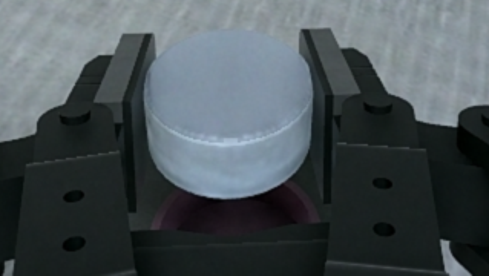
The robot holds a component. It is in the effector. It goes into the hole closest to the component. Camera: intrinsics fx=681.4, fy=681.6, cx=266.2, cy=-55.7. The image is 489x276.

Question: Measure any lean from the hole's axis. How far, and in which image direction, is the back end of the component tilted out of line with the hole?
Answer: 2° to the right
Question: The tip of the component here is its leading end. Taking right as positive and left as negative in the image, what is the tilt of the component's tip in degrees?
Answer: -2°
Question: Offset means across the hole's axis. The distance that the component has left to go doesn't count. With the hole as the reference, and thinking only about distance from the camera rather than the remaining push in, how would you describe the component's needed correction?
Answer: Closer to the camera
